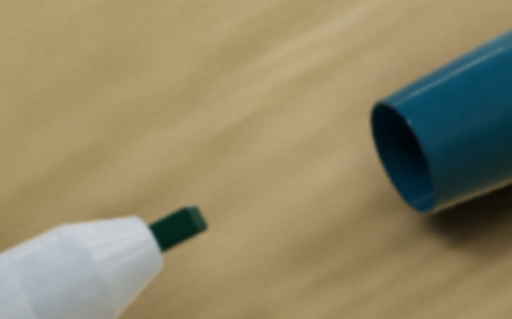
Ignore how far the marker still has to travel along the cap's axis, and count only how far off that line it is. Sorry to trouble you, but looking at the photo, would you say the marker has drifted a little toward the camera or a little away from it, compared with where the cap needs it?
toward

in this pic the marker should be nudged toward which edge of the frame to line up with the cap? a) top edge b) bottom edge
b

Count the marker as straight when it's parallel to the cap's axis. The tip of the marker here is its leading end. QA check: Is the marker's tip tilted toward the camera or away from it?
The tip is tilted 2.5° toward the camera.

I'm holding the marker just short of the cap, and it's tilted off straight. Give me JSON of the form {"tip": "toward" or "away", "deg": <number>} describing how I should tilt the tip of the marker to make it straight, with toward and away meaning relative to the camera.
{"tip": "away", "deg": 2.5}

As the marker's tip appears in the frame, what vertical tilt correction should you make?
Tip tilted down

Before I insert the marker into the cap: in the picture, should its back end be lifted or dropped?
Lifted
